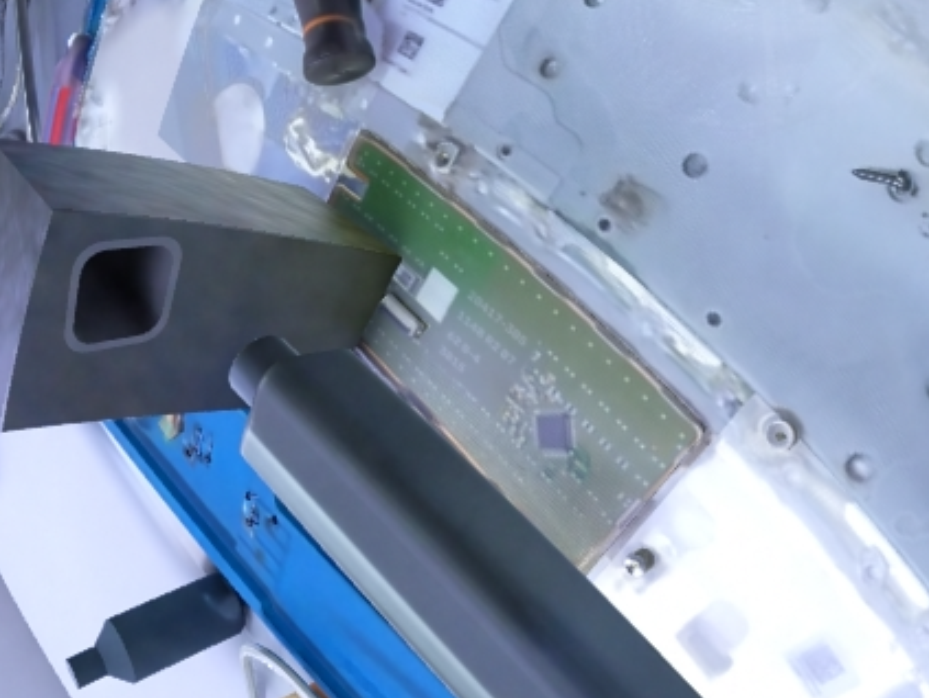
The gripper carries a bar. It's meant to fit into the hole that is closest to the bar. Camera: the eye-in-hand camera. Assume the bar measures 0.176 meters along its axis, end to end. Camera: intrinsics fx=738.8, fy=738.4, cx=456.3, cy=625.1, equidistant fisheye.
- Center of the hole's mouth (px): (122, 294)
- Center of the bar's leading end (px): (257, 363)
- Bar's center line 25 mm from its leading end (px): (368, 477)
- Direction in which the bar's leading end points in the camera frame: [-0.66, -0.71, 0.24]
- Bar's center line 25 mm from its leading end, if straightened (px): (366, 475)
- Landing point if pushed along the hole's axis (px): (140, 244)
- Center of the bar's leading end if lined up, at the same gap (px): (232, 420)

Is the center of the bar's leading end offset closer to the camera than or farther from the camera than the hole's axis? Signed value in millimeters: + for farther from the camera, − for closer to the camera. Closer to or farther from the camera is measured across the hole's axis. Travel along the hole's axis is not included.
-6

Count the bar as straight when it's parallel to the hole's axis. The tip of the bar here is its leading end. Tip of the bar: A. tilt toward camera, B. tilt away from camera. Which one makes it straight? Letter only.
B

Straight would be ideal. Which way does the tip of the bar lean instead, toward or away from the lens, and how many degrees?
Toward the lens, 1.8°
